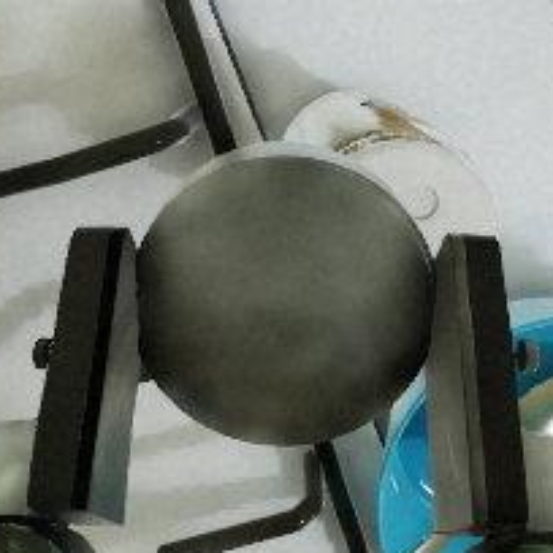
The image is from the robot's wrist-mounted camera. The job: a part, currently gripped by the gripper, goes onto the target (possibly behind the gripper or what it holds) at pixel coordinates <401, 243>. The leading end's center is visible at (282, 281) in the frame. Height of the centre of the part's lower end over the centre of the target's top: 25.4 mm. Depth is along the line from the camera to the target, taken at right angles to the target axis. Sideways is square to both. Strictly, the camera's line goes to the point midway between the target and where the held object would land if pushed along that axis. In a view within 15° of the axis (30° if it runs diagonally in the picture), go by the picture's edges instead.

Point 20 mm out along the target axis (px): (422, 277)
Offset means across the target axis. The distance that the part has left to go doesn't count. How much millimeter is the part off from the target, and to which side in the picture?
22 mm to the left
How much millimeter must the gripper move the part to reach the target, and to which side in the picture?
22 mm to the right
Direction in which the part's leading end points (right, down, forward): [0.01, -0.33, 0.94]
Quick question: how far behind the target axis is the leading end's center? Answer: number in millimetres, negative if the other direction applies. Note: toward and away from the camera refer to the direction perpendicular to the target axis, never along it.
-10
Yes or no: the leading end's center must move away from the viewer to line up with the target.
Yes
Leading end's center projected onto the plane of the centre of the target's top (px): (278, 237)
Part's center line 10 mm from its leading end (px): (283, 303)
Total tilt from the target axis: 1°
